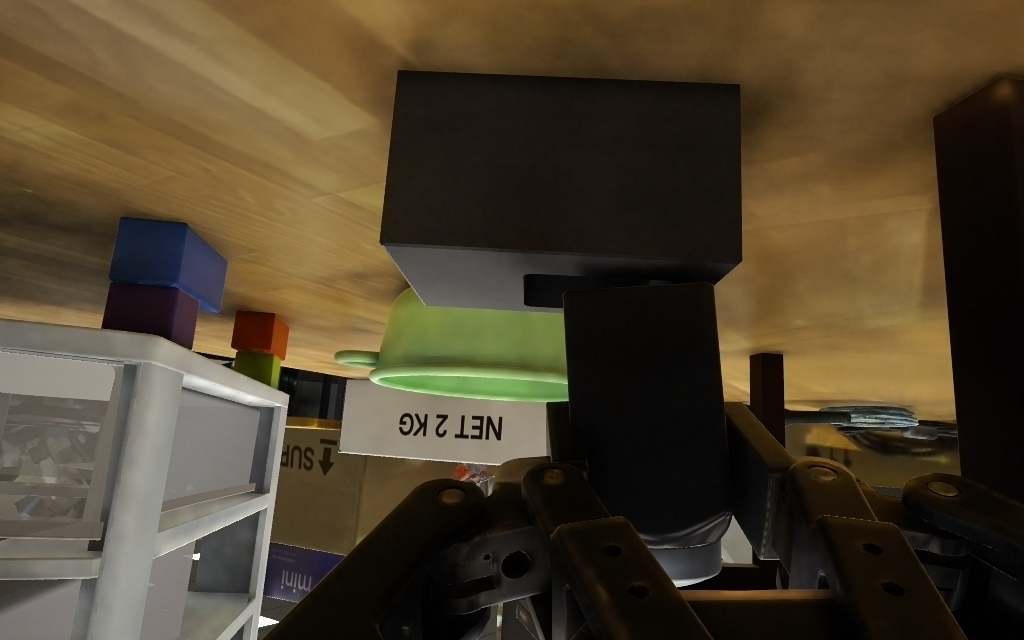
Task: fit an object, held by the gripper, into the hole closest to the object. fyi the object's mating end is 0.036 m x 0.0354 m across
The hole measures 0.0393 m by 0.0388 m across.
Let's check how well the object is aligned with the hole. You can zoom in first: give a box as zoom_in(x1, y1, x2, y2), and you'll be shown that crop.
zoom_in(484, 100, 1024, 640)
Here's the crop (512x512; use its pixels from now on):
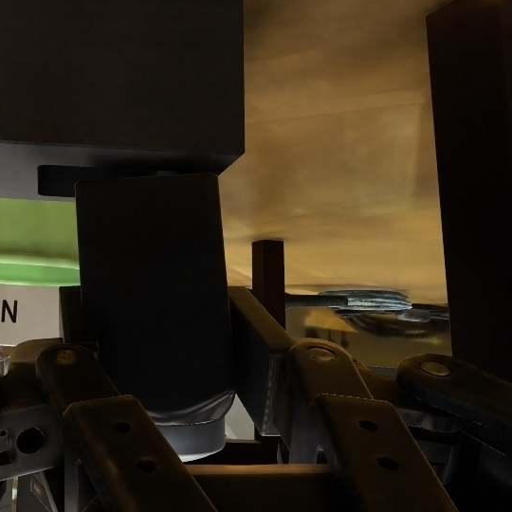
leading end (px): (145, 188)
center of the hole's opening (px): (102, 184)
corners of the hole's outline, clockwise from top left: (37, 164), (182, 171), (155, 201), (37, 195)
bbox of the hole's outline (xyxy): [37, 164, 182, 201]
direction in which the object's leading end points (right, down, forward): [-0.02, -0.99, 0.14]
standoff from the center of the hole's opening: 4.2 mm
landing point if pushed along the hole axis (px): (145, 173)
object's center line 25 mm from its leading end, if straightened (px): (143, 278)
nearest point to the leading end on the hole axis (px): (101, 198)
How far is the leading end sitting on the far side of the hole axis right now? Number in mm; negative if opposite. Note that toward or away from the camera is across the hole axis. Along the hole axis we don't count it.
-14.2
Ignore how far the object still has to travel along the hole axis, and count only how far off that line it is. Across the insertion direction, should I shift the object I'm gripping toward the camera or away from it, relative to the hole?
I should shift it away from the camera.
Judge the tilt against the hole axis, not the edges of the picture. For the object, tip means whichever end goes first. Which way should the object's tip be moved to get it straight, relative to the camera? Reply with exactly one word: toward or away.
away
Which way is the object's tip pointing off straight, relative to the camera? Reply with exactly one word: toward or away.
toward
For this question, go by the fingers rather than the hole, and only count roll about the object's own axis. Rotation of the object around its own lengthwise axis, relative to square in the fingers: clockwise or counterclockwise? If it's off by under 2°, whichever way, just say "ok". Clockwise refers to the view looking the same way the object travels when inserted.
counterclockwise
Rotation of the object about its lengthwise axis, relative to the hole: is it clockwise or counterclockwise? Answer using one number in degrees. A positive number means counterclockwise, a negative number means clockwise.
11
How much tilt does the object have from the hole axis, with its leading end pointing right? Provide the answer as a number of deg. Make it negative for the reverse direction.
-4
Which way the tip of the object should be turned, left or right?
It should be turned to the right.
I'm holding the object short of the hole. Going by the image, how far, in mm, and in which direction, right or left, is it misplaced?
12.4 mm, right
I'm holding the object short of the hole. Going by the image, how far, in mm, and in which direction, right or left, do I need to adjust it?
12.4 mm, left
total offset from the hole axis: 18.9 mm
